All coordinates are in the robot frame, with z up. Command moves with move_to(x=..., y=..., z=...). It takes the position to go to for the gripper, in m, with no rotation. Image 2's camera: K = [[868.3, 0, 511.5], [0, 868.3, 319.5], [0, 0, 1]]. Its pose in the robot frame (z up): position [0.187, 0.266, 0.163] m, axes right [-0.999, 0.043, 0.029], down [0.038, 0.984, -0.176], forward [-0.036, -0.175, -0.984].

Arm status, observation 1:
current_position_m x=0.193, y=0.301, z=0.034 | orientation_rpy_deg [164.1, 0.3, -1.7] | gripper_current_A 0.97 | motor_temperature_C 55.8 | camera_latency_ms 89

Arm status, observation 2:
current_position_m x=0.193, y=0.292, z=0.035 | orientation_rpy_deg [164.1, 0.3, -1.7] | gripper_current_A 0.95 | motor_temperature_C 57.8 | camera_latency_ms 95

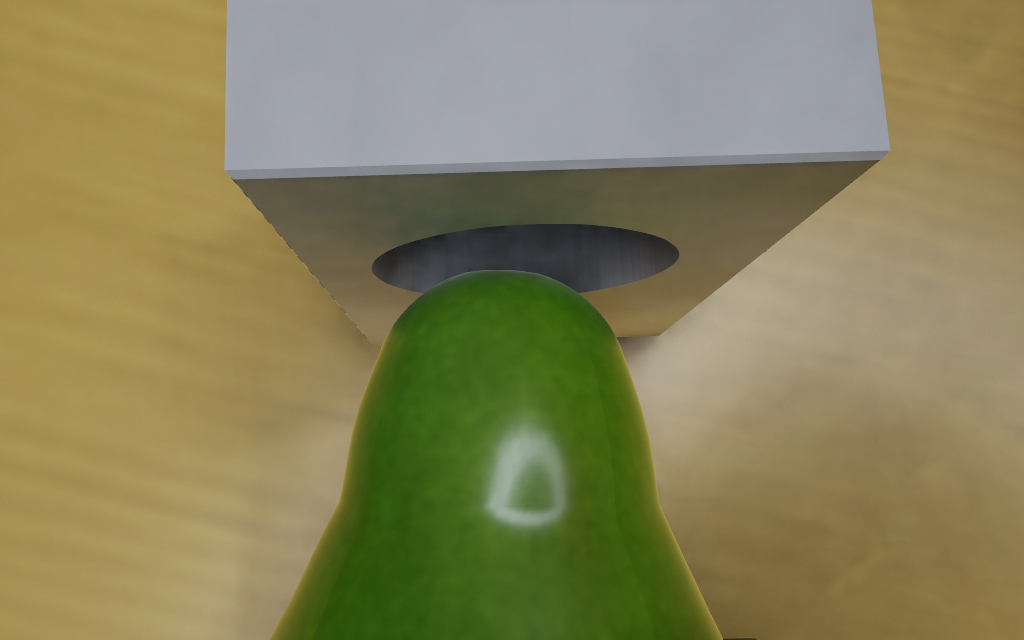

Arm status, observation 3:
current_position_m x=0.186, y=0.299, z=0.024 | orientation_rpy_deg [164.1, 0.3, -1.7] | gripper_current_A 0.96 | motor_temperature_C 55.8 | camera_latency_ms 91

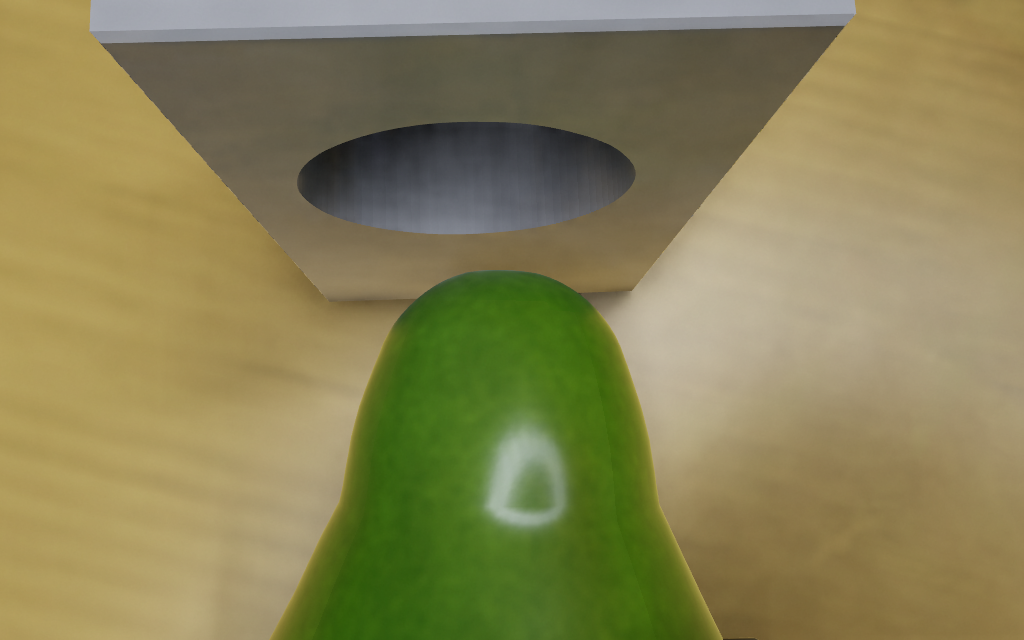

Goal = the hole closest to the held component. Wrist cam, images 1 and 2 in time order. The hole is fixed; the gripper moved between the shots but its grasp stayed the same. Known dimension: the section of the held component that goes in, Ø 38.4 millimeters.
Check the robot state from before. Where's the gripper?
x=0.186, y=0.299, z=0.024
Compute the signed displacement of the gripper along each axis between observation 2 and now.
x=-0.007, y=0.007, z=-0.011
